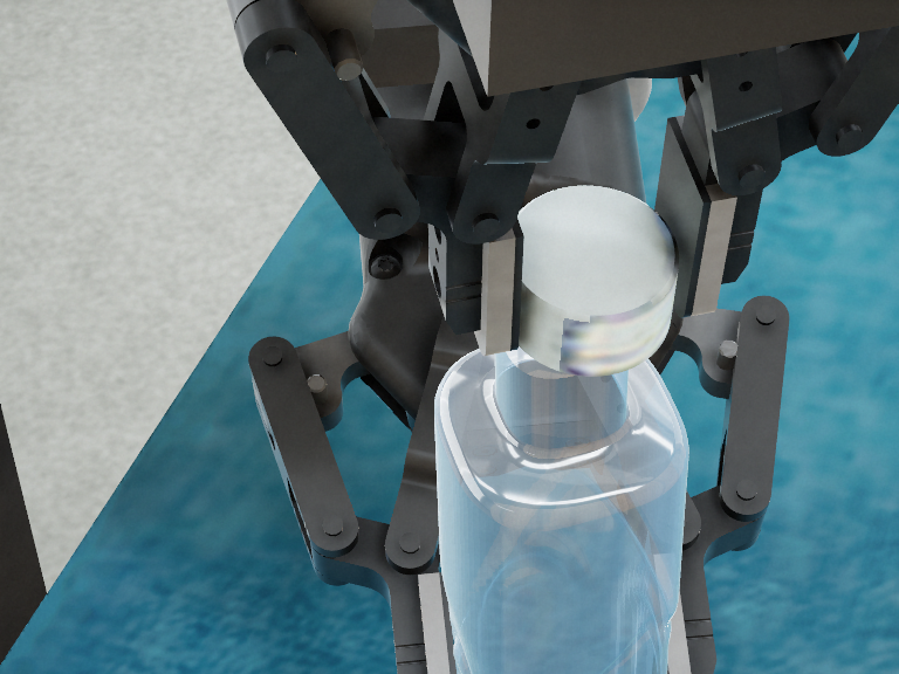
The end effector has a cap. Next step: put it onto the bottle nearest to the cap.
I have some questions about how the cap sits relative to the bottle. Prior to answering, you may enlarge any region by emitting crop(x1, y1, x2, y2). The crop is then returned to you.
crop(430, 120, 740, 430)
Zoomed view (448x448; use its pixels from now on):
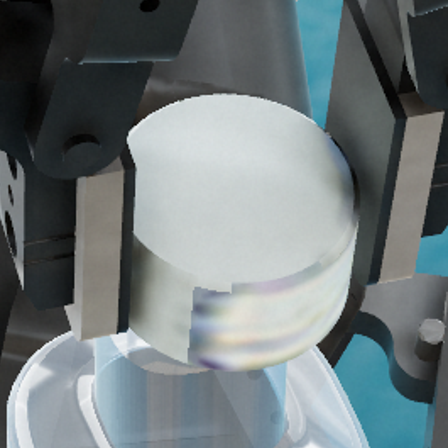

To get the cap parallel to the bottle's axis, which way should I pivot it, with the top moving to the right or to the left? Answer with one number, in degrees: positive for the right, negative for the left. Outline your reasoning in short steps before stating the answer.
Lower end at (226, 270)
10 mm back along its center line: (230, 224)
If it were straight, that would be at (227, 218)
The difference has a component of 3.0 px to the right
At about 7.4 px/mm, that's 3.0 / 7.4 = 0.4 mm
Its top leans asin(0.4 / 10) = 2° that way, so its lower end points to the left
Answer: -2

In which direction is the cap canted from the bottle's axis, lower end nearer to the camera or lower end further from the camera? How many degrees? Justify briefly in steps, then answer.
Lower end at (226, 270)
10 mm back along its center line: (230, 224)
If it were straight, that would be at (227, 218)
The difference has a component of 5.8 px nearer to the camera
At about 5.19 px/mm, that's 5.8 / 5.19 = 1.1 mm
Its top leans asin(1.1 / 10) = 6° that way, so its lower end points further from the camera
Answer: Further, 6°

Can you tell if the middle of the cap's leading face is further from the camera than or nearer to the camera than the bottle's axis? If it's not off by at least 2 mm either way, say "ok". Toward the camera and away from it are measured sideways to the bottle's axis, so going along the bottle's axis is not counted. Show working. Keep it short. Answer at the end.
Lower end at (226, 270), bottle at (190, 299)
Gap along the axis ≈ 2.3 mm
Pushed straight on, it lands at (225, 282)
Its miss has a component of 17.7 px further from the camera
Scale that way ≈ 5.2 px/mm
Offset = 17.7 / 5.2 = 3.4 mm
Answer: Further

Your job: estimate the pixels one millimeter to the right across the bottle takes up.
7.3

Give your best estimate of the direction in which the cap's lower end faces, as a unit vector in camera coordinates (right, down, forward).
[-0.01, 0.61, 0.79]

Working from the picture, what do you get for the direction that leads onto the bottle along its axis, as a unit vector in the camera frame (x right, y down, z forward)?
[0.03, 0.70, 0.72]

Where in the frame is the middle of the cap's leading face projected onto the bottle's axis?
(191, 288)

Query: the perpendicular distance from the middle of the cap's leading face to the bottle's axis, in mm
5.8 mm
